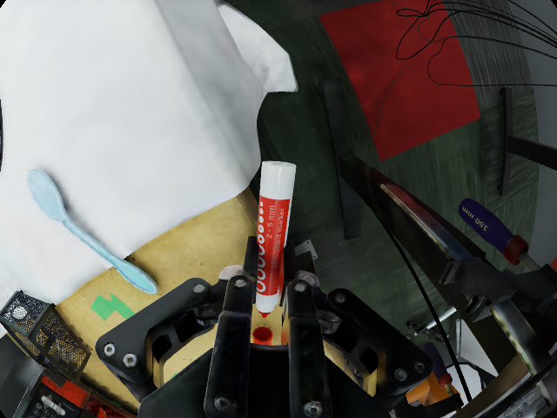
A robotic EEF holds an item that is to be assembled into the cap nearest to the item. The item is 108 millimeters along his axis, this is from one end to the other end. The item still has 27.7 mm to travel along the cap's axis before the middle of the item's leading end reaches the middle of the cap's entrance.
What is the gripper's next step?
Tilt the item's back end 5° towards the camera, pivoting on its leading end. Shift the item 4.0 mm away from the camera. Then guide it straight in.

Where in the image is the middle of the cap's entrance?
(262, 334)

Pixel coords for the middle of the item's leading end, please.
(264, 316)

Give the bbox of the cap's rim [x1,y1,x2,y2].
[254, 327, 271, 340]

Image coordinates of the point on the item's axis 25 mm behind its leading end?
(266, 290)

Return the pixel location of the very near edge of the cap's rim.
(262, 340)

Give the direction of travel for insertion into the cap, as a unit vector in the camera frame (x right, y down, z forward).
[-0.08, 0.92, 0.39]

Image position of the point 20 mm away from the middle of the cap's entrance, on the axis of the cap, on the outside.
(263, 319)

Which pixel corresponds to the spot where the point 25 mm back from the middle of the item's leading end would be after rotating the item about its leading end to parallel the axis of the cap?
(266, 292)

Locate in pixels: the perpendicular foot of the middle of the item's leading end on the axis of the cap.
(264, 312)

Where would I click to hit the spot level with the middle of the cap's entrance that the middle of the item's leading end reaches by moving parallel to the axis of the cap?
(262, 337)

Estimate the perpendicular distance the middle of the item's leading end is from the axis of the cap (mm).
4.0
